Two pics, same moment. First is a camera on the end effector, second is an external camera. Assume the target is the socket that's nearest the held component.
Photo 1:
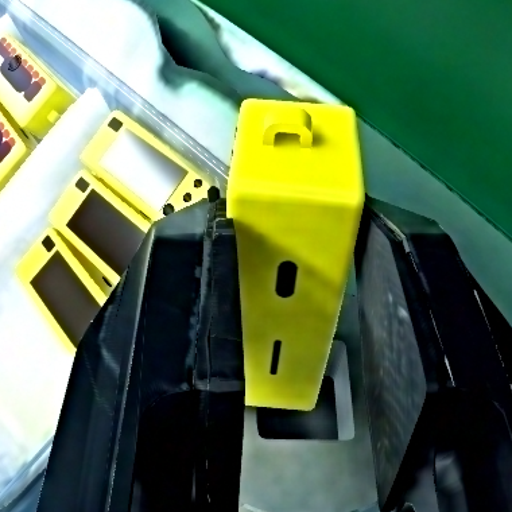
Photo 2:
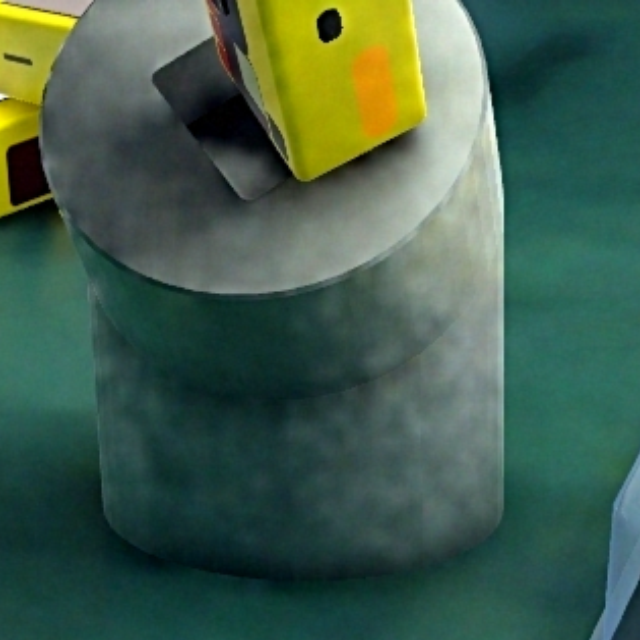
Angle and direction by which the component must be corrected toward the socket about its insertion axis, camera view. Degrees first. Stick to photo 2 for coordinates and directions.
5° counterclockwise
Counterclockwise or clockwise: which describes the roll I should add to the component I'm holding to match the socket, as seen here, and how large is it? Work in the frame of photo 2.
Counterclockwise, 5°.
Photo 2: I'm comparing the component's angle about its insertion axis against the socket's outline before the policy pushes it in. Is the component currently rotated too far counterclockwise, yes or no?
No.
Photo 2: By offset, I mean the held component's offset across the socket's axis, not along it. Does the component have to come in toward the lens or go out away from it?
out
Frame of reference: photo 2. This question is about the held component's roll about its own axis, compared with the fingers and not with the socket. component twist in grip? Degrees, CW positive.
+5°
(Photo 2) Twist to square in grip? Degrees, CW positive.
-5°
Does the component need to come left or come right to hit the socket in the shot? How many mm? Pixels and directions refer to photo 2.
Left, 8.7 mm
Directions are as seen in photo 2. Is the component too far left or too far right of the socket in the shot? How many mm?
Right, 8.7 mm
